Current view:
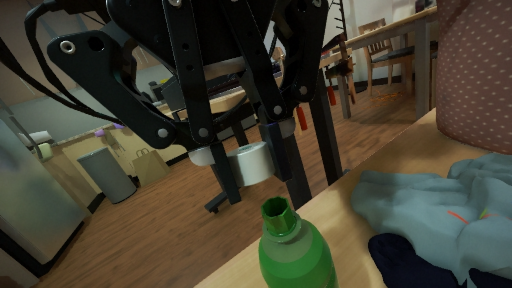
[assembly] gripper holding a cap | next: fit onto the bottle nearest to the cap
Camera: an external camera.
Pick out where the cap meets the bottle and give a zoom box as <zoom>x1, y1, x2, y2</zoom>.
<zoom>180, 138, 330, 288</zoom>
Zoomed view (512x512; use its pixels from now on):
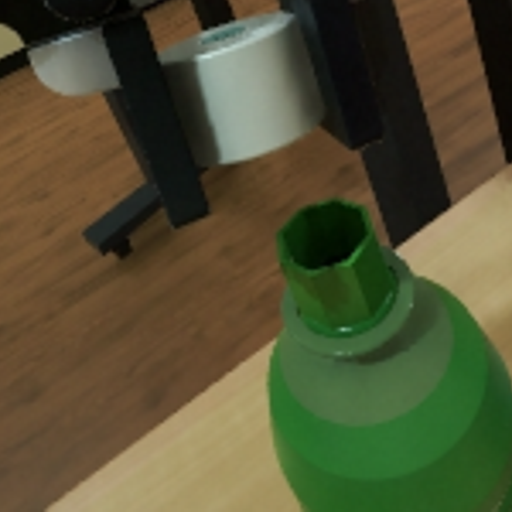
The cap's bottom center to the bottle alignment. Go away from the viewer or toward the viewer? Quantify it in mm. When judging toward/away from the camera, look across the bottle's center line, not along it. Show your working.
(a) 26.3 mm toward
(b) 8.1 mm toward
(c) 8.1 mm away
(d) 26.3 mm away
Bottom at (255, 131), bottle at (323, 233)
Gap along the axis ≈ 36.8 mm
Pushed straight on, it lands at (310, 267)
Its miss has a component of 25.3 px toward the viewer
Scale that way ≈ 3.14 px/mm
Offset = 25.3 / 3.14 = 8.1 mm
=> c
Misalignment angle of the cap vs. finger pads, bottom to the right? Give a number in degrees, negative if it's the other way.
0
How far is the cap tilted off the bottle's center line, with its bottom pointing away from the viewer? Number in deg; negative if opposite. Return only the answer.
-11
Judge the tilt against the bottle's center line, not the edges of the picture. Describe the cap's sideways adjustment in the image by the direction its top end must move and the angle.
Left, 3°
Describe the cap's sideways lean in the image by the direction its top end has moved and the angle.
Right, 3°
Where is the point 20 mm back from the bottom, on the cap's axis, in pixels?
(224, 37)
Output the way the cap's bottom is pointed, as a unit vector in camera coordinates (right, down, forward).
[0.30, 0.94, 0.14]
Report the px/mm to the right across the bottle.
4.3
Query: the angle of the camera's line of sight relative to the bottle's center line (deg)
49 degrees
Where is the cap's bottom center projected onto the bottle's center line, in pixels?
(273, 103)
